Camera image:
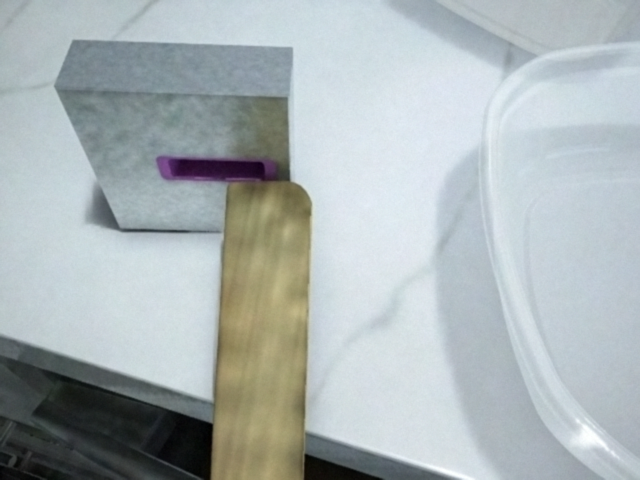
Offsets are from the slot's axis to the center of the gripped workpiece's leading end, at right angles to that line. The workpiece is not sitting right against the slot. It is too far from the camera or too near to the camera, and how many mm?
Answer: Too far from the camera, by 1 mm.
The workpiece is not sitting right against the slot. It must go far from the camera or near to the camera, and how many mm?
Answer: Near to the camera, by 1 mm.
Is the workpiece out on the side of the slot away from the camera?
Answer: Yes
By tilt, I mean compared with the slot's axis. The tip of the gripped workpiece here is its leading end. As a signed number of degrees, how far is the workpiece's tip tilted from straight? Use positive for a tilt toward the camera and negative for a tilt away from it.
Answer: +4°
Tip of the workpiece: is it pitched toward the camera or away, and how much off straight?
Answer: Toward, 4°
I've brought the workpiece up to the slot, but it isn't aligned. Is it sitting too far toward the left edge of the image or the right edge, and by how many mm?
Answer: The right edge, 19 mm
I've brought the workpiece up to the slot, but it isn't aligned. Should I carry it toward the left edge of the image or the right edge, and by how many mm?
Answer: The left edge, 19 mm
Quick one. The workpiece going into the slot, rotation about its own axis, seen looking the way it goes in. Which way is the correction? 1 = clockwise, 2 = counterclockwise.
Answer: 2
